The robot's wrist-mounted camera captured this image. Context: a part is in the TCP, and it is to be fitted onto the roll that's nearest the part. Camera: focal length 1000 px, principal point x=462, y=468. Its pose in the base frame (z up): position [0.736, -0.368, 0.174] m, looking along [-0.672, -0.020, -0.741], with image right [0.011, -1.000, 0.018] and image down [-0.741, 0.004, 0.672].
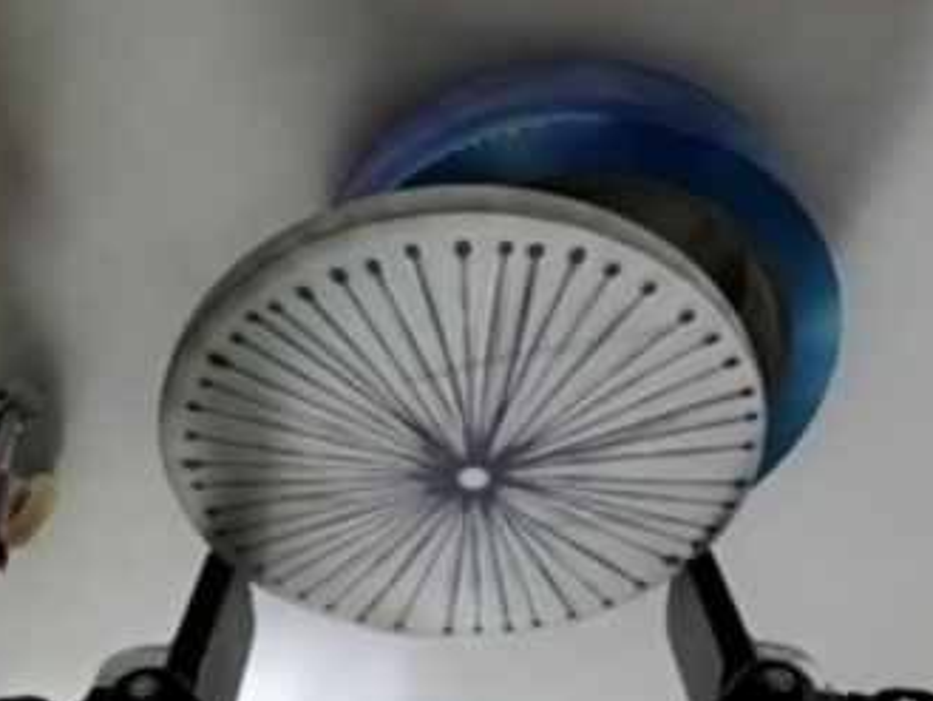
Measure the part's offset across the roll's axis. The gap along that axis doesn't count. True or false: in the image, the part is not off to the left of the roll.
False

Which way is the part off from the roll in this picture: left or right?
left

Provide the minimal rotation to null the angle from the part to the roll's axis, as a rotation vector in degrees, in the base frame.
[0, 4, 0]

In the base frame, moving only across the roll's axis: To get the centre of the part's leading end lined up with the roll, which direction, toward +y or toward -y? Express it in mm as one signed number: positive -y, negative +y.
19.2

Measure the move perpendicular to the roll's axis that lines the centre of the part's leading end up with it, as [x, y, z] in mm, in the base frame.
[5.9, -19.2, 0.0]

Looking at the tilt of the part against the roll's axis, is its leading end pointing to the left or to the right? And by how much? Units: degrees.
0 degrees

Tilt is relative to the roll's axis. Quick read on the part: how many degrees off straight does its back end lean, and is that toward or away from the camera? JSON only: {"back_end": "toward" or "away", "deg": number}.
{"back_end": "away", "deg": 4}

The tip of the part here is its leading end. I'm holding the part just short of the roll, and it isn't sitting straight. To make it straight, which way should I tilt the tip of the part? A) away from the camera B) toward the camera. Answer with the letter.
A

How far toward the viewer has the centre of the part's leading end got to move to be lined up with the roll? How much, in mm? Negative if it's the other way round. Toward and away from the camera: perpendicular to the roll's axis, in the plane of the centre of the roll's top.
3.5

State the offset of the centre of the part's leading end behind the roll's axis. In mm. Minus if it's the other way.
3.5
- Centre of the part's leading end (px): x=462, y=440
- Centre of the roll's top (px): x=568, y=378
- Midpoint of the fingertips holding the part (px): x=460, y=546
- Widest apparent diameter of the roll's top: 547 px
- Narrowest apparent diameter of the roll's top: 434 px
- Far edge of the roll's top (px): x=576, y=559
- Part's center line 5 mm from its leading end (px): x=463, y=460
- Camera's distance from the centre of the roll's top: 18.3 cm
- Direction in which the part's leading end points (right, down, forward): [-0.02, -0.72, 0.69]

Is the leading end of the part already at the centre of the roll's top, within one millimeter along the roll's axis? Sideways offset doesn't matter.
No
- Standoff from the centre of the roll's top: 10.3 mm
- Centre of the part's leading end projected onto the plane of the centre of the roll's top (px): x=461, y=404
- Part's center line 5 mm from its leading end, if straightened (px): x=463, y=459
